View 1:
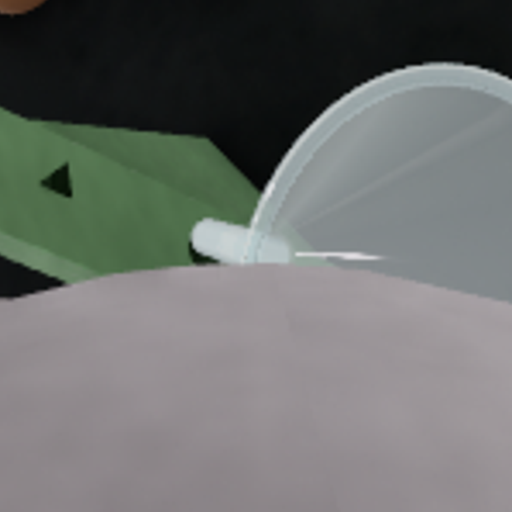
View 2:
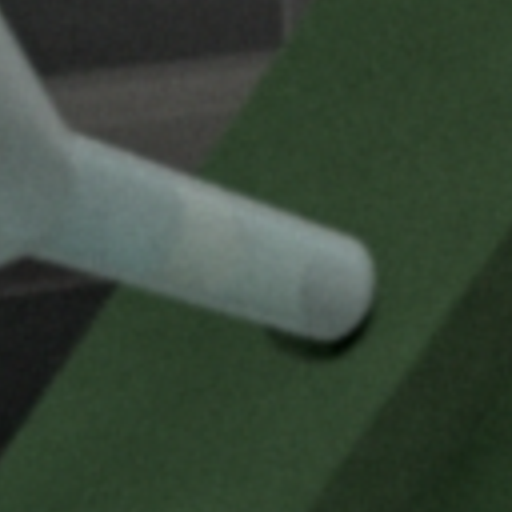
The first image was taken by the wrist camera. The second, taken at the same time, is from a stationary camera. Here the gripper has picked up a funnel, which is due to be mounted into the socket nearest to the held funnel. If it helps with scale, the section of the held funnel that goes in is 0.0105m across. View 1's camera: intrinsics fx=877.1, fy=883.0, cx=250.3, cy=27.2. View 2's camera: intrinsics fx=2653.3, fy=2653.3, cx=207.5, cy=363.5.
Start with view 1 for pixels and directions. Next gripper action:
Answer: Tilt the funnel's rear end 14 degrees up in the image and 7 degrees away from the camera, pivoting on its leading end. Shift the funnel 3.3 mm down in the image and 0.8 mm away from the camera. Then guide it straight in.
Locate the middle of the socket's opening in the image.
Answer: (207, 248)
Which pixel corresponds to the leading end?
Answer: (207, 236)
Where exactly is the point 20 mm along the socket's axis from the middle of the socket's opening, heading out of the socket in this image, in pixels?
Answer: (241, 239)
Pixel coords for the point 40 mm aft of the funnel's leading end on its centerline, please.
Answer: (273, 257)
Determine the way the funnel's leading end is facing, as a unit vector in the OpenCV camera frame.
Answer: [-0.46, 0.08, 0.88]
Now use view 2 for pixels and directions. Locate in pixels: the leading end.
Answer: (331, 288)
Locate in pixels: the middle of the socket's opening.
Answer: (315, 299)
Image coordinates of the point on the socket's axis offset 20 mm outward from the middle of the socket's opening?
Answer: (217, 280)
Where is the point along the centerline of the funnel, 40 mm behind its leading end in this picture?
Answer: (32, 187)
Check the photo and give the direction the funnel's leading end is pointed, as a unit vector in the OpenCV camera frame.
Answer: [0.66, 0.19, 0.73]
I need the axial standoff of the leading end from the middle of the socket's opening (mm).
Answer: 3.2 mm
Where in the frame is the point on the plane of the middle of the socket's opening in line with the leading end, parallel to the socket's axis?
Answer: (346, 291)
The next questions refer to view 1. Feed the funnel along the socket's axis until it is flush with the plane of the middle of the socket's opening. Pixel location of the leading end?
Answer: (202, 238)
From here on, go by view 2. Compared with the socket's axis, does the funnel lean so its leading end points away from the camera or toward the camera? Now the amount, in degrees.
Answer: Toward, 15 degrees
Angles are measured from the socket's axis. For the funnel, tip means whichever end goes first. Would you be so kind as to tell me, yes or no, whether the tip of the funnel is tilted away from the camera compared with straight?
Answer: No
